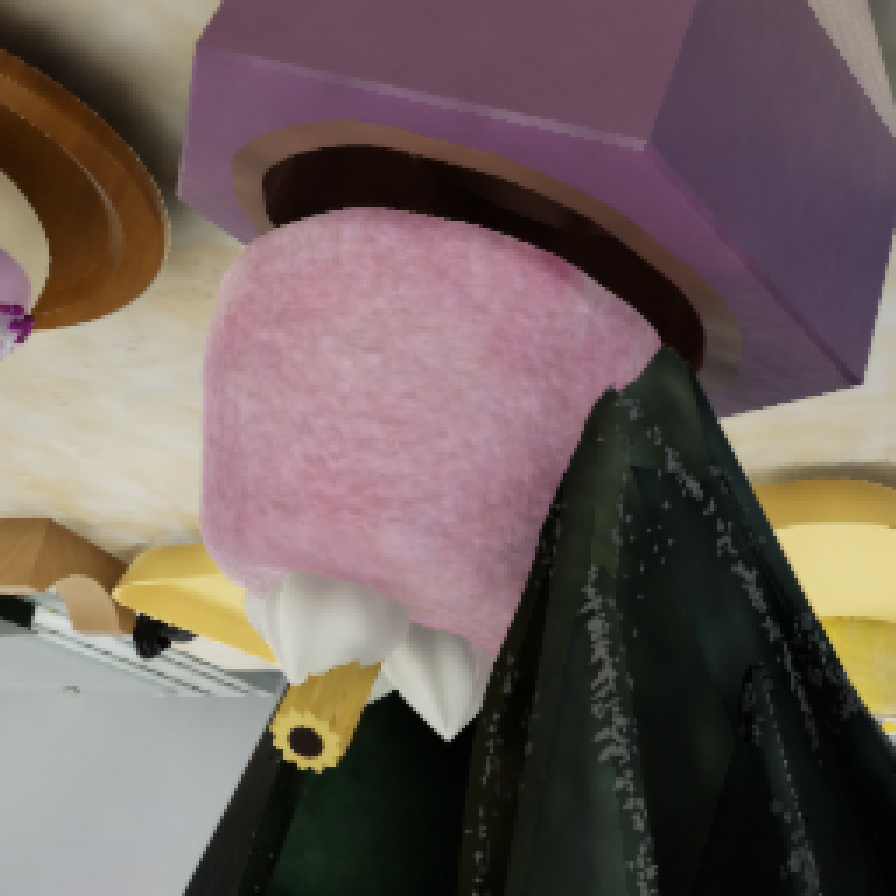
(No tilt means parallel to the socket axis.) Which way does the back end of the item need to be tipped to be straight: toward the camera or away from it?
The back end needs to be tipped away from the camera.

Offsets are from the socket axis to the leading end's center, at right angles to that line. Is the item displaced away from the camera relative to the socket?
No

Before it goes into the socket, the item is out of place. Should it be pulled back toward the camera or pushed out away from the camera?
Pushed out

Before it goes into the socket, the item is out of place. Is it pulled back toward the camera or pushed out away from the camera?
Pulled back

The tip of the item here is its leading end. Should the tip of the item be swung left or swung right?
It should be swung right.

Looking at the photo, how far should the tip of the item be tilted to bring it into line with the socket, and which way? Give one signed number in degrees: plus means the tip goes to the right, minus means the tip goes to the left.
6°
